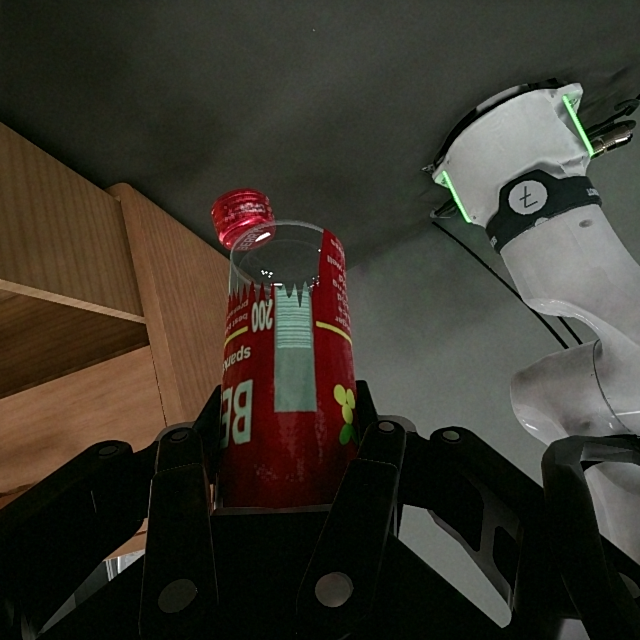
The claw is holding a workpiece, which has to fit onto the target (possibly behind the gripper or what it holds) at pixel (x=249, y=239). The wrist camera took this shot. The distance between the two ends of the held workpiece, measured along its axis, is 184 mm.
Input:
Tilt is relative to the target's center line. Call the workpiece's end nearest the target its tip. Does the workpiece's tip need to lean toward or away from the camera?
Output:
It needs to lean toward the camera.
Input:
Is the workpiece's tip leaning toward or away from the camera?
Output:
It's leaning away from the camera.
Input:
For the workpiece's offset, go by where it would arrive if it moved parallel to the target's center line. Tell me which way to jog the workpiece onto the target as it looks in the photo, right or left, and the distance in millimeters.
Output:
Left, 15.2 millimeters
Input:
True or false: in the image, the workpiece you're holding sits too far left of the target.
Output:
False
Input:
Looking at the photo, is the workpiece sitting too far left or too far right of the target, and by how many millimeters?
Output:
Too far right, 15.2 mm
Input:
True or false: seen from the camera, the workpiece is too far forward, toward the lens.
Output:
False
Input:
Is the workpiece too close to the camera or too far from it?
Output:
Too far
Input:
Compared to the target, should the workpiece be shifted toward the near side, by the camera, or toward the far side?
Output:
Toward the near side, 5.6 mm.
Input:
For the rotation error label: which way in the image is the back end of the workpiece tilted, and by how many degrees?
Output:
Left, 14°
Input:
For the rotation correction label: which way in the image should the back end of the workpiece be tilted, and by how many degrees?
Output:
Right, 14°
